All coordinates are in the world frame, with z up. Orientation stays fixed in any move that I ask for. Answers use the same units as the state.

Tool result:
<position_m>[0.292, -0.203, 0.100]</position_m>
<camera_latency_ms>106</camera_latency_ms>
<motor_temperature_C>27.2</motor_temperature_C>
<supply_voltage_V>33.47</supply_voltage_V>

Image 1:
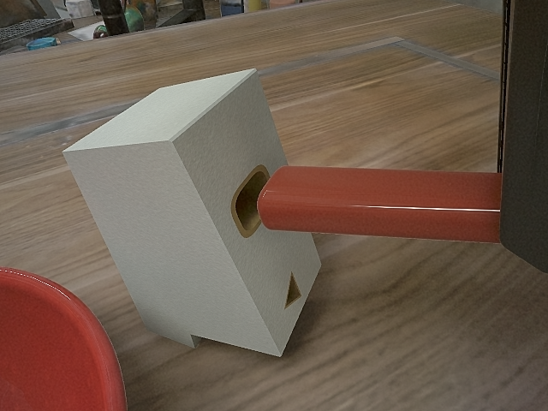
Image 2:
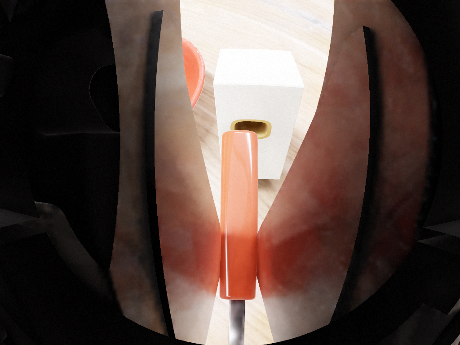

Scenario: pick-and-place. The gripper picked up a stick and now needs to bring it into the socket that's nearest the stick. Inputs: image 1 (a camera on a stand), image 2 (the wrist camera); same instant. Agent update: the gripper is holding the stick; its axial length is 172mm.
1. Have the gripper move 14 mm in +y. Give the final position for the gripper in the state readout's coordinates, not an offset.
[0.292, -0.189, 0.100]
